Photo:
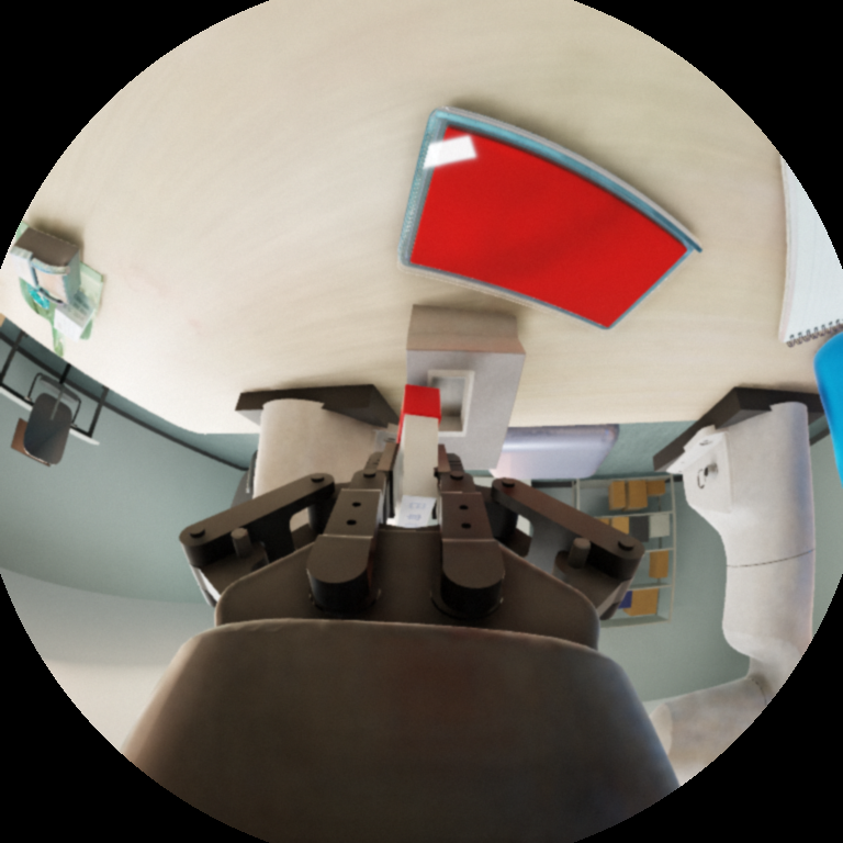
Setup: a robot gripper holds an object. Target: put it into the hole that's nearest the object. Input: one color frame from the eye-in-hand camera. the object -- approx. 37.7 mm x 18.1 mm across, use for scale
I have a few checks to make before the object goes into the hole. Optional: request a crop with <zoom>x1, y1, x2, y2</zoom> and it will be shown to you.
<zoom>310, 330, 530, 550</zoom>
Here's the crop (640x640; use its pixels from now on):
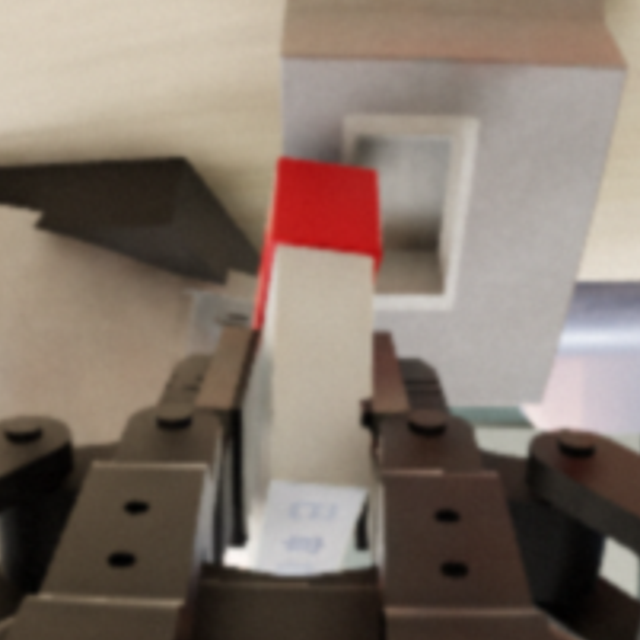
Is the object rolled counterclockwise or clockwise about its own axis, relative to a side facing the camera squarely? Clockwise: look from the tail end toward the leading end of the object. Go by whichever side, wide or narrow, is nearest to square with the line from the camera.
Clockwise
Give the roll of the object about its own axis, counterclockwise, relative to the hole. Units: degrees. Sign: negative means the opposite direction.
-9
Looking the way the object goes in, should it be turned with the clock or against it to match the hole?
Against it
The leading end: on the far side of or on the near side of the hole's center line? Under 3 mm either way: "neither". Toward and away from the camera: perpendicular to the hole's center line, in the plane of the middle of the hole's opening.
neither
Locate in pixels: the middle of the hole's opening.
(403, 220)
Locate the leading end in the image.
(312, 241)
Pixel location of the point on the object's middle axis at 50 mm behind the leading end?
(305, 460)
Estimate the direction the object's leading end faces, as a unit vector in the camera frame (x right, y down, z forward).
[0.01, -0.68, 0.73]
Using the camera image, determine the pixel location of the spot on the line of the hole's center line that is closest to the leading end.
(404, 234)
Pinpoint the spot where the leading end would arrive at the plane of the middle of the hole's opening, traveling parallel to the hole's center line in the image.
(312, 227)
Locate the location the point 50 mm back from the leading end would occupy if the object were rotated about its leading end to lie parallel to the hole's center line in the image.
(307, 457)
